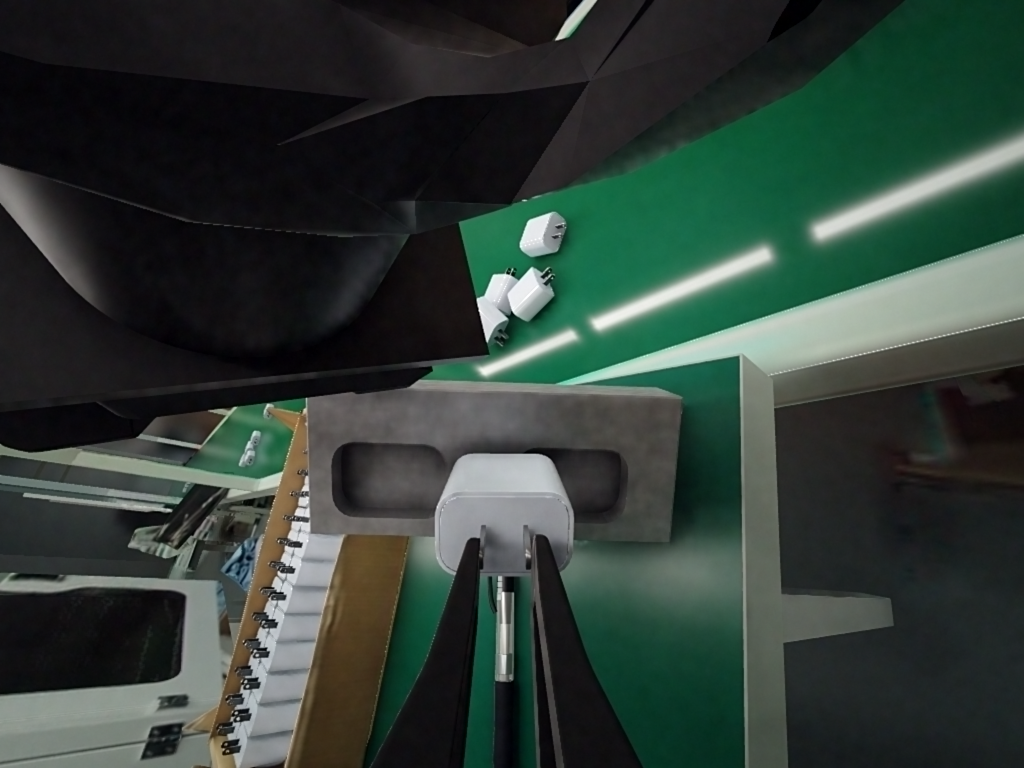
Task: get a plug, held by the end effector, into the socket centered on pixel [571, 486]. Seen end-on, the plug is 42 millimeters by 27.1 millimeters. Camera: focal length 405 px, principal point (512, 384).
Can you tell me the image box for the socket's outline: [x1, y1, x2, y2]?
[513, 446, 629, 524]
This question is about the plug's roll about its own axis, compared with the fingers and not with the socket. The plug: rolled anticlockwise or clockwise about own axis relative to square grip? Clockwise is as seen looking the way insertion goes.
anticlockwise
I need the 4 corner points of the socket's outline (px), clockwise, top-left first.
(516, 446), (629, 450), (624, 524), (513, 521)
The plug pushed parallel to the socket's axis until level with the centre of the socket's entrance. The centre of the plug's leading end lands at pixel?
(504, 480)
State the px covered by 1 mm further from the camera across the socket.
2.3
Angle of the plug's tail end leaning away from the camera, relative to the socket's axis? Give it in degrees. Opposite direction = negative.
-2
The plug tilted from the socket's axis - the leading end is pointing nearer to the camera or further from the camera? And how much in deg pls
2° further
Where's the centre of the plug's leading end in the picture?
(504, 485)
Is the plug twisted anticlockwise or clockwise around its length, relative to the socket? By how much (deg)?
1° anticlockwise
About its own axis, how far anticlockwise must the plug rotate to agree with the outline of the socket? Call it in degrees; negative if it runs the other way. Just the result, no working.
-1
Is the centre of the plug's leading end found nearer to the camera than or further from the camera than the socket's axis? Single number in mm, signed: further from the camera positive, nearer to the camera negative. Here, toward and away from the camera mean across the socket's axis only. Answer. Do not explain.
-8.3
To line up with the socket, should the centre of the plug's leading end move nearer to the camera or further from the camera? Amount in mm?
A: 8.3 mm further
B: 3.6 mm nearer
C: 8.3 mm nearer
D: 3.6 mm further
A
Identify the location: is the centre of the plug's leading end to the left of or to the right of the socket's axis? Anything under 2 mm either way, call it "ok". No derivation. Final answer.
left
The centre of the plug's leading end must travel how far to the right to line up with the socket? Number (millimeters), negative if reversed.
26.9
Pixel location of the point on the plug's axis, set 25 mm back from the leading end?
(504, 510)
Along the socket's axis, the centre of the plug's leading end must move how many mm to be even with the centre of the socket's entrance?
5.6 mm
